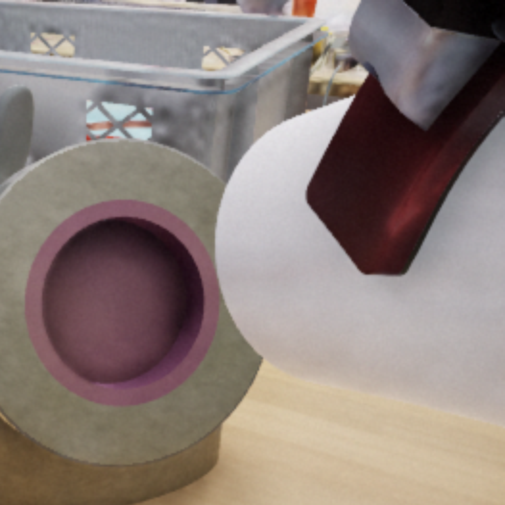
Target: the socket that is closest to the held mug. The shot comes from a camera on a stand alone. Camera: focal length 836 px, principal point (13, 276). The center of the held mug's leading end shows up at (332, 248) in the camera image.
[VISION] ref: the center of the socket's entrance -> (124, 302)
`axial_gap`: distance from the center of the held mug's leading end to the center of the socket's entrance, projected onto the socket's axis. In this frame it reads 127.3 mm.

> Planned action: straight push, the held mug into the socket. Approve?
No. Swing the held mug's tail end 4.8 degrees towards the camera, pivoting on its leading end. Move the held mug 17.3 mm down in the image and 2.6 mm towards the camera. Then guide it straight in.
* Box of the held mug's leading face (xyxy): [213, 112, 440, 384]
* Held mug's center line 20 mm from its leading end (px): (396, 243)
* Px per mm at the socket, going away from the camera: 2.5
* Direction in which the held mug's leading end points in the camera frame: [-0.31, 0.02, 0.95]
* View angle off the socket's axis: 20.9 degrees
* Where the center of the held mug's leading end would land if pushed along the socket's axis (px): (132, 257)
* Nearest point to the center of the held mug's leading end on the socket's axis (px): (320, 322)
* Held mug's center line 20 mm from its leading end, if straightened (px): (389, 245)
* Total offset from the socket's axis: 17.5 mm
